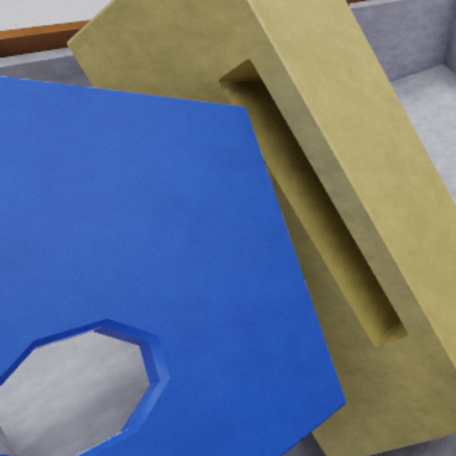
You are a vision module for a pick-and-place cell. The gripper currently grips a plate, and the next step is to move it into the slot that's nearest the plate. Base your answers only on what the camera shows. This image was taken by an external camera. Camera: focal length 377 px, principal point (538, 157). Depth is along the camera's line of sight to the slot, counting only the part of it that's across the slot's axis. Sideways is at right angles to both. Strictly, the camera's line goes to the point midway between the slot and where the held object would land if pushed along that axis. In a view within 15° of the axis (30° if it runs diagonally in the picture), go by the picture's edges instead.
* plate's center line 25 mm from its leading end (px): (72, 306)
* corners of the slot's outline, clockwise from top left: (217, 80), (249, 57), (409, 335), (375, 347)
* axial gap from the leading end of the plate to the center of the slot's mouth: 8 mm
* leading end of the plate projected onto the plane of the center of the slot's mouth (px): (325, 230)
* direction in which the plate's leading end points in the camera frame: [0.27, 0.00, 0.96]
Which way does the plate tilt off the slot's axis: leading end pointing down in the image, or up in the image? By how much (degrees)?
down, 13°
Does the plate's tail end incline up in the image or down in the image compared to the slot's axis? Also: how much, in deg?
up, 13°
